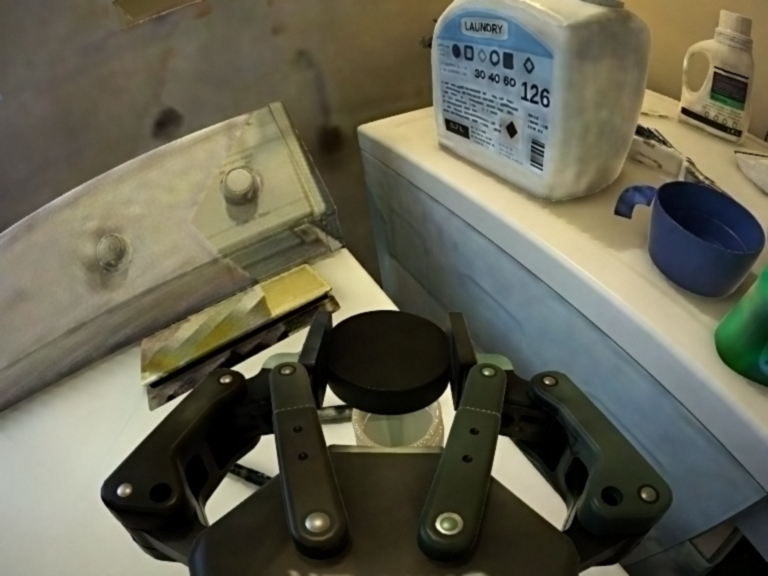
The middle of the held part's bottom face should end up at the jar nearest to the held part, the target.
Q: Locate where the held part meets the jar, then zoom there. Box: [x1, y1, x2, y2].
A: [290, 290, 480, 480]
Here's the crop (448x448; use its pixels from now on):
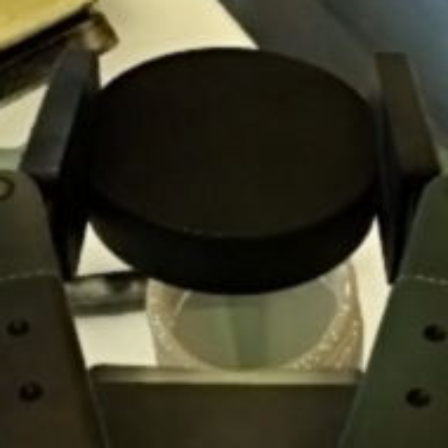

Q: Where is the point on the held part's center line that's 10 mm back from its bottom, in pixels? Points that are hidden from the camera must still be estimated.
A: (230, 143)

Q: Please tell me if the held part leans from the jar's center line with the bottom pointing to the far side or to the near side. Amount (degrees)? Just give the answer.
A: Near side, 11°

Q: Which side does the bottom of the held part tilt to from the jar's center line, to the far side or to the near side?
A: Near side

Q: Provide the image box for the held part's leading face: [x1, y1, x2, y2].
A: [82, 100, 377, 296]

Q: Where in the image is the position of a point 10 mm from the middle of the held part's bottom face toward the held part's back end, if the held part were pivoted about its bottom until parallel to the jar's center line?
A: (223, 153)

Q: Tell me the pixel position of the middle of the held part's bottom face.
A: (229, 187)

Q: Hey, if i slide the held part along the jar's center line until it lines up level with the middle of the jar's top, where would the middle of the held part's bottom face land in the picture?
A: (250, 289)

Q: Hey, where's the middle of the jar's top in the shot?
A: (250, 289)

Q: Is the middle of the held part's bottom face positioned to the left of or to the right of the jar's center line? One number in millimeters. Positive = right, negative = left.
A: 0

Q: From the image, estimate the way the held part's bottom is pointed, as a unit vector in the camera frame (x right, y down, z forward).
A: [-0.01, 0.86, 0.51]

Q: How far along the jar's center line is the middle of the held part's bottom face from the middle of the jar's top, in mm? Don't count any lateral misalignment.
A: 37 mm

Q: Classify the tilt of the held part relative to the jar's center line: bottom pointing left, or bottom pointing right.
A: Left
